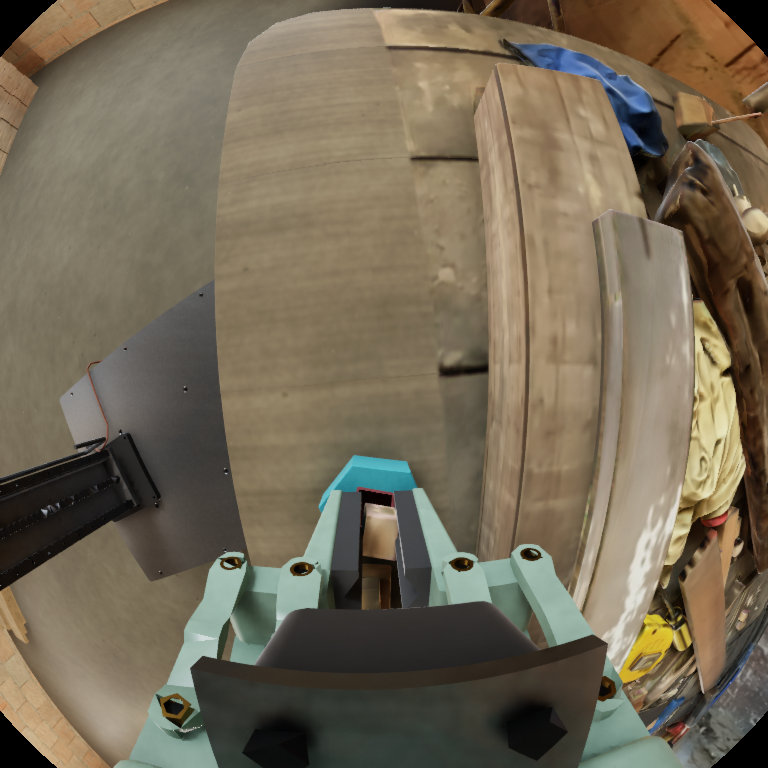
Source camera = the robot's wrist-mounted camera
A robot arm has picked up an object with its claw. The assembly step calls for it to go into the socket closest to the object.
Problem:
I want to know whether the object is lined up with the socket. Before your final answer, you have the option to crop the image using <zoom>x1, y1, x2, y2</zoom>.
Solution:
<zoom>330, 460, 450, 580</zoom>
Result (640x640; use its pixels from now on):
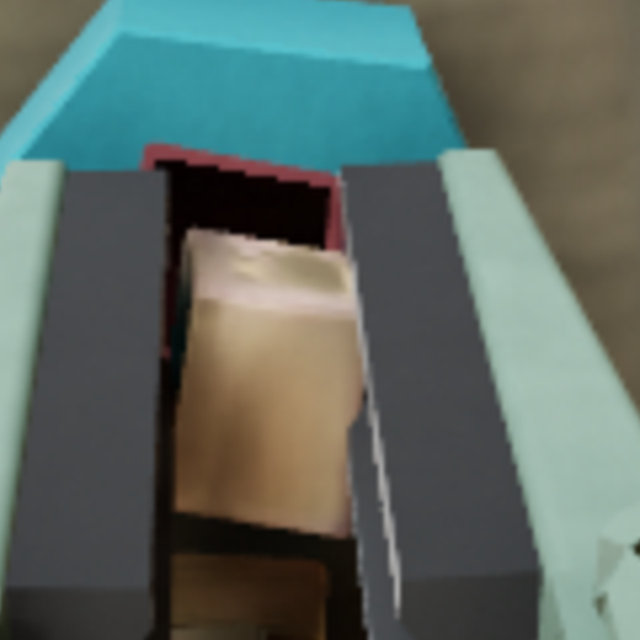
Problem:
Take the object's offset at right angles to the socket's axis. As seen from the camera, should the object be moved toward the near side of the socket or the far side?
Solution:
near
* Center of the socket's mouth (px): x=240, y=293
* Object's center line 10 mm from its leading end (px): x=266, y=406
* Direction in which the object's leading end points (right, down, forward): [-0.04, -0.05, 1.00]
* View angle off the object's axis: 26°
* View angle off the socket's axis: 24°
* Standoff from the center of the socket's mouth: 2.5 mm
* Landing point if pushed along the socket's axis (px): x=262, y=336
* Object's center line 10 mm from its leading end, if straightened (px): x=266, y=406
